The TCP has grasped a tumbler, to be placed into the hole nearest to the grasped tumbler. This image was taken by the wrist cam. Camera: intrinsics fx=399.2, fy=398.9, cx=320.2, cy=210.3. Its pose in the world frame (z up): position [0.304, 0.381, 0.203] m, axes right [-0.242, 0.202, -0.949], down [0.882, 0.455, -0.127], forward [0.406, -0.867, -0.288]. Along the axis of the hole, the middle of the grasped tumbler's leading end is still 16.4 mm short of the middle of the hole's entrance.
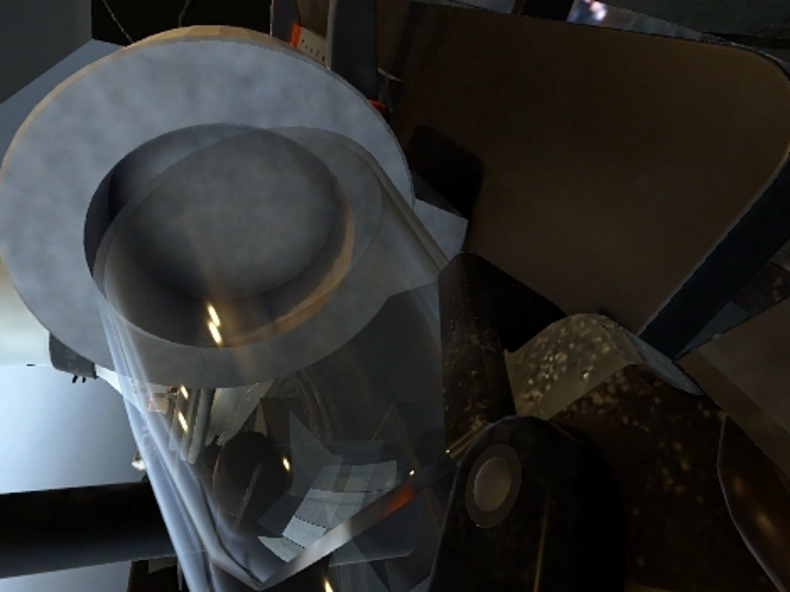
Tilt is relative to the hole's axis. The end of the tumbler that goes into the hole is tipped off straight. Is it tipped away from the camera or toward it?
toward
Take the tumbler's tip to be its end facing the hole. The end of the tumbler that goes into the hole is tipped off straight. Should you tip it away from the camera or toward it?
away
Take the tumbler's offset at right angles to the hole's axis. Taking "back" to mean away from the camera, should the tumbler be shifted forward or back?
back
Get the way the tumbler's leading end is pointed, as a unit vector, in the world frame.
[-0.21, -0.92, 0.33]
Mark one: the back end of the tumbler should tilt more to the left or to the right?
left
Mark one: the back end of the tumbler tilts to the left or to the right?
right
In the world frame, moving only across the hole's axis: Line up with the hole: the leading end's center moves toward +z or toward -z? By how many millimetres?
+z, 7.0 mm
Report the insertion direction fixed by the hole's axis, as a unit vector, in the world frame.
[0.00, -1.00, 0.00]
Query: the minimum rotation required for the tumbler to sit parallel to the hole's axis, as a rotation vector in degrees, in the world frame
[19, 0, 12]
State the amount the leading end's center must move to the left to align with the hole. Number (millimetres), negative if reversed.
9.0
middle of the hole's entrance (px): (228, 251)
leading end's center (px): (262, 256)
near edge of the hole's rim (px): (217, 123)
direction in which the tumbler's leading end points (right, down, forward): [-0.45, -0.64, 0.62]
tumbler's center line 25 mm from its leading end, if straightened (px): (271, 323)
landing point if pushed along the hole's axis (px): (257, 226)
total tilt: 23 degrees
